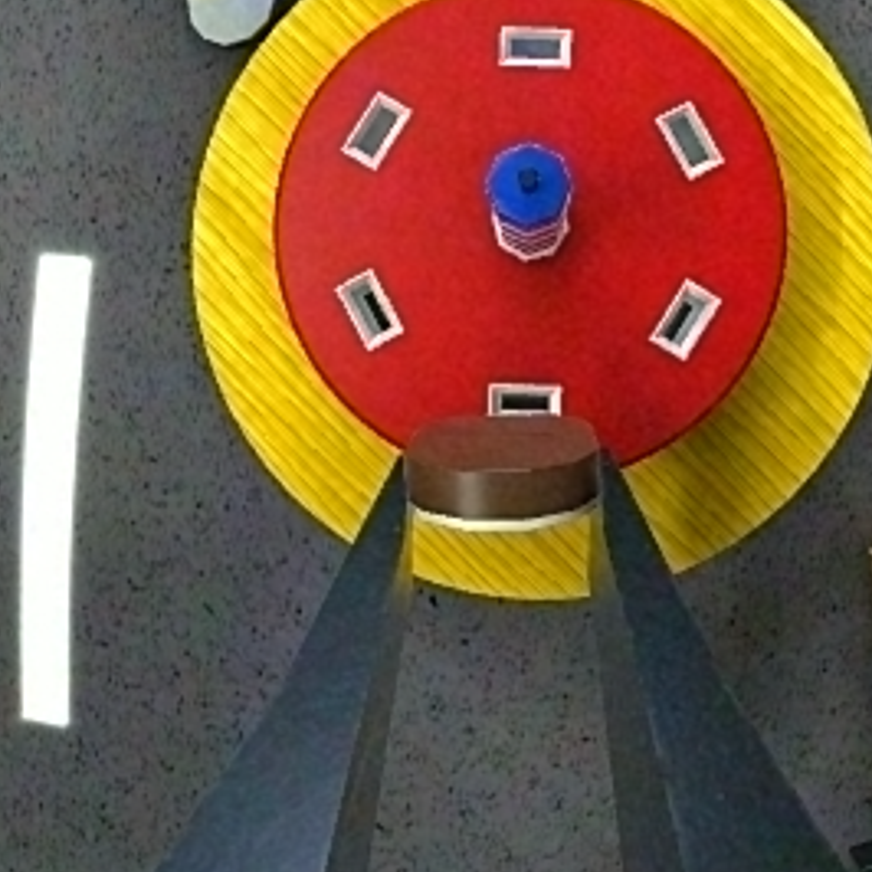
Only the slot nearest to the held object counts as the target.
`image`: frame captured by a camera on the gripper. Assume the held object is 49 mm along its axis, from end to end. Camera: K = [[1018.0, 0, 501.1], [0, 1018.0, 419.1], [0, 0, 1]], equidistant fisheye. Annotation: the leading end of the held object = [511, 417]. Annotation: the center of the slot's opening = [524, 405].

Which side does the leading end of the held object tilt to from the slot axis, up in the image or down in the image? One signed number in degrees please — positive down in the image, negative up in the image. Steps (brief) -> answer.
Leading end at [511, 417]
30 mm back along its center line: [504, 462]
If it were straight, that would be at [507, 432]
The difference has a component of 29.7 px down in the image
At about 7.05 px/mm, that's 29.7 / 7.05 = 4.2 mm
Its rear end leans asin(4.2 / 30) = 8° that way, so its leading end points up in the image
Answer: -8

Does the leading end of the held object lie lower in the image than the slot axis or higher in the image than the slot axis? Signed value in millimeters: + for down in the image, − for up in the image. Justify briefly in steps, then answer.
Leading end at [511, 417], slot at [524, 405]
Gap along the axis ≈ 26.6 mm
Pushed straight in, it lands at [513, 408]
Its miss has a component of 2.5 px down in the image
Scale that way ≈ 5.09 px/mm
Offset = 2.5 / 5.09 = 0.5 mm
Answer: +0.5
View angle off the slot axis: 3 degrees
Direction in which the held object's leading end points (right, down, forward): [0.04, -0.21, 0.98]
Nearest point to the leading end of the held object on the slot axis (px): [524, 414]
